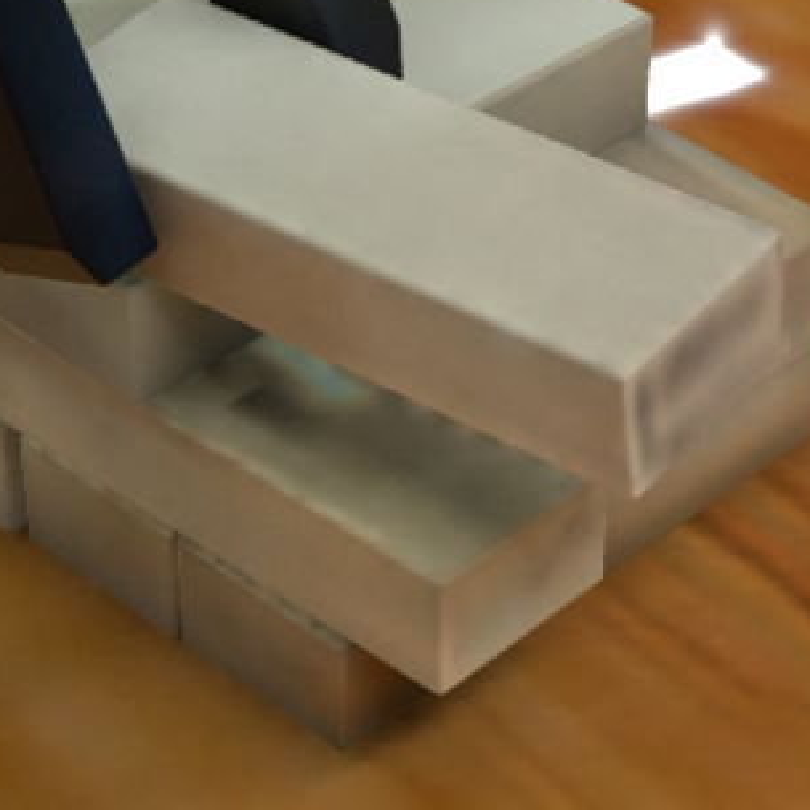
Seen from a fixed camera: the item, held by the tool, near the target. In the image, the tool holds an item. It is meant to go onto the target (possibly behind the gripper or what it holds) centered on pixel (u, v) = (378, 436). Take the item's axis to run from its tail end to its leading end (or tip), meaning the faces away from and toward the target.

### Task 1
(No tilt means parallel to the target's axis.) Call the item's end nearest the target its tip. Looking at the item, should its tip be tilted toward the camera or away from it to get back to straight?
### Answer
toward
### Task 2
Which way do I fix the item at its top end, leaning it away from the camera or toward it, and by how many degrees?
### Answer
Away from the camera, 3°
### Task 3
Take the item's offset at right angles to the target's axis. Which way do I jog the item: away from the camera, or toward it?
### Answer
toward
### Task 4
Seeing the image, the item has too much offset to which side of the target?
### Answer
The right
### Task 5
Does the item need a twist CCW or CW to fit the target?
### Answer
It needs a 3° twist CW.
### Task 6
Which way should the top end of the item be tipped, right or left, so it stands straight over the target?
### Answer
It should be tipped right.
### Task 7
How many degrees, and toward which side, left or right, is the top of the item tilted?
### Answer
7 degrees, left
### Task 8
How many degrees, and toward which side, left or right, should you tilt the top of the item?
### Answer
7 degrees, right
